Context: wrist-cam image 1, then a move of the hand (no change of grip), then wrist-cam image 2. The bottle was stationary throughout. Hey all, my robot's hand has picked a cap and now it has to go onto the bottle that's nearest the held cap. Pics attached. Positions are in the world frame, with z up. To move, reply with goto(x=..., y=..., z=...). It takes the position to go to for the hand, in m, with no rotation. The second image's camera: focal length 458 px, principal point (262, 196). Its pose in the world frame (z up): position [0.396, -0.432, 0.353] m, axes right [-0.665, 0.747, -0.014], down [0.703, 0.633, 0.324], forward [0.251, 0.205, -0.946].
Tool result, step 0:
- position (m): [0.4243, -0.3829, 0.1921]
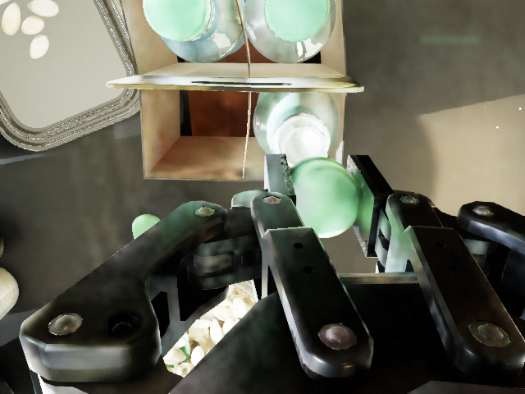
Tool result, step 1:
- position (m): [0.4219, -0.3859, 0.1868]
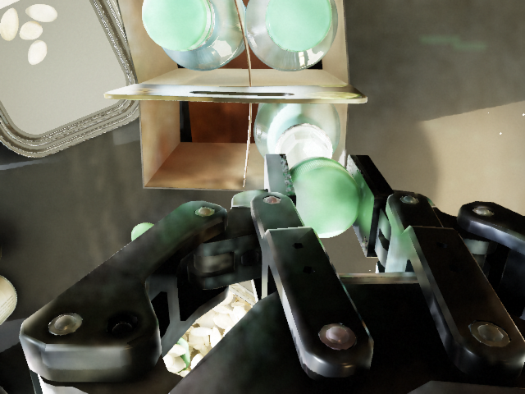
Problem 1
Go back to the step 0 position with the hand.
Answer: goto(x=0.4243, y=-0.3829, z=0.1921)
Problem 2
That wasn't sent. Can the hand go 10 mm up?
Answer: goto(x=0.4219, y=-0.3859, z=0.1968)
